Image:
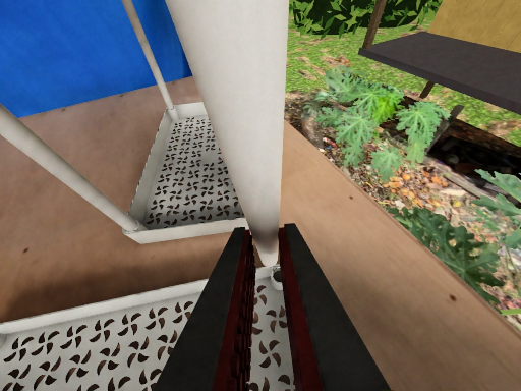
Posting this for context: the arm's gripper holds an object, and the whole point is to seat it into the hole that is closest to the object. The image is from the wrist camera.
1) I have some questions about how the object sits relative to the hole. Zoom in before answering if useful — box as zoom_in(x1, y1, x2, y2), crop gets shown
zoom_in(220, 210, 330, 320)
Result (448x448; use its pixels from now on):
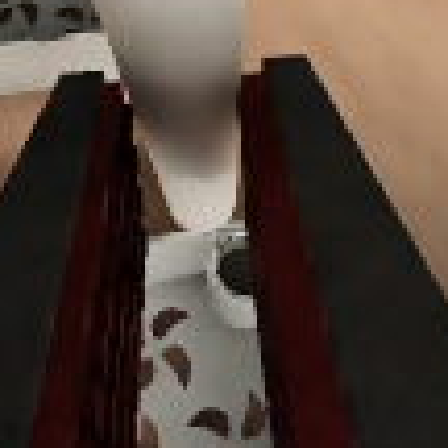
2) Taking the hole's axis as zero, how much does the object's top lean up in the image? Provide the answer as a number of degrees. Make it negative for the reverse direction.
-8
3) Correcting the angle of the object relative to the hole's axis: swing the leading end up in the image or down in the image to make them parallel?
down
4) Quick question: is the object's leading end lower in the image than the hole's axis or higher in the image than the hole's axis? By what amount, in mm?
1 mm higher
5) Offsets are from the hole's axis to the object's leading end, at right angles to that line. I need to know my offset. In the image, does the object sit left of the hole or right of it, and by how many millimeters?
Left of it, 9 mm
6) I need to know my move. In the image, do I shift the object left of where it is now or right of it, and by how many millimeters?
Right of it, 9 mm
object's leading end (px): [201, 196]
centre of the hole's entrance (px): [244, 264]
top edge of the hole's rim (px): [243, 235]
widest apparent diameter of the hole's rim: 60 px
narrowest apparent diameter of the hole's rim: 55 px
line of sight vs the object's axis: 11 degrees
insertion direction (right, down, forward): [0.06, 0.61, 0.79]
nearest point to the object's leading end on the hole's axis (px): [250, 199]
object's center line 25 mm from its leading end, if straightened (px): [198, 139]
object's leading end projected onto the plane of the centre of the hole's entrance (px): [205, 261]
